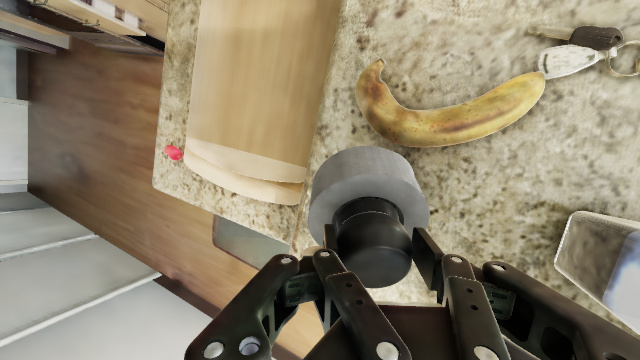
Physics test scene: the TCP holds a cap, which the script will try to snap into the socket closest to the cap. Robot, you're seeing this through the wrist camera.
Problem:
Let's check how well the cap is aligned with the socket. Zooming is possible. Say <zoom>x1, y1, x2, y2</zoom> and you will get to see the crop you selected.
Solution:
<zoom>280, 110, 450, 280</zoom>
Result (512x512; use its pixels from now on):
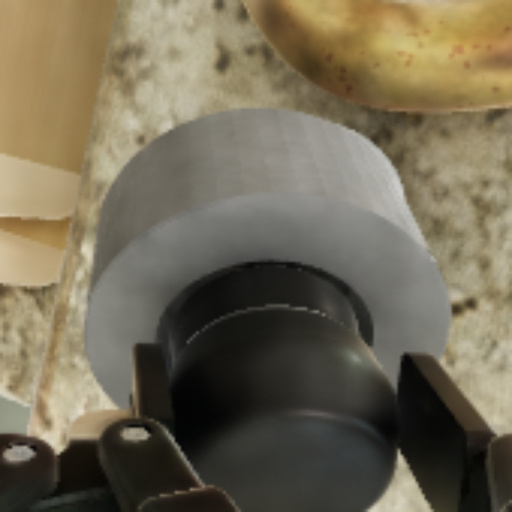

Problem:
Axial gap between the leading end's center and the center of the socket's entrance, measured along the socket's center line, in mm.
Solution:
3 mm

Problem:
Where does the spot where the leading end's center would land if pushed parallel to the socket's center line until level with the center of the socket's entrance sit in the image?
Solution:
(260, 330)

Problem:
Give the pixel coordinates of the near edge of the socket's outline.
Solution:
(249, 261)

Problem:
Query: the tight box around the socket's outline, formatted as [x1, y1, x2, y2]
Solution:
[154, 260, 372, 416]

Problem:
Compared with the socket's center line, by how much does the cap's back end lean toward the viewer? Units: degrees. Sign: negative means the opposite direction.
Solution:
1

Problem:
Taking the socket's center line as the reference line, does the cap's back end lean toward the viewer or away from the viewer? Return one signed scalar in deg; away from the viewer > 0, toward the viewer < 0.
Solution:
-1

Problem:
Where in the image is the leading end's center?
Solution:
(261, 338)

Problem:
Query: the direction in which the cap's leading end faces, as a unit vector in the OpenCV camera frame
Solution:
[0.04, -0.55, 0.84]

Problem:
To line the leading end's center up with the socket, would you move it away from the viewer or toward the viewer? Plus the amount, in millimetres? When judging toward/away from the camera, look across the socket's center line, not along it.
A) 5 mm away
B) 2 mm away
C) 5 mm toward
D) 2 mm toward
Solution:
A

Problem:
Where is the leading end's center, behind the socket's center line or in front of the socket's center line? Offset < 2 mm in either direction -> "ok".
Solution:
in front

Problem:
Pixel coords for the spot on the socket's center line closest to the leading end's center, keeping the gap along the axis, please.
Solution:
(263, 352)

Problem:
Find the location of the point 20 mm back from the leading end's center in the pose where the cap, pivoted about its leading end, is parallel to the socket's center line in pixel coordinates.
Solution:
(271, 399)

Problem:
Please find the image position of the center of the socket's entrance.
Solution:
(262, 345)

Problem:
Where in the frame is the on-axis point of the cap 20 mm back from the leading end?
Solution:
(272, 398)

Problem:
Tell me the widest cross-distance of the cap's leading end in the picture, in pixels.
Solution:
188

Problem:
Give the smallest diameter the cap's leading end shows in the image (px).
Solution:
136

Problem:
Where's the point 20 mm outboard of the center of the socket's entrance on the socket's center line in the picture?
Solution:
(271, 404)
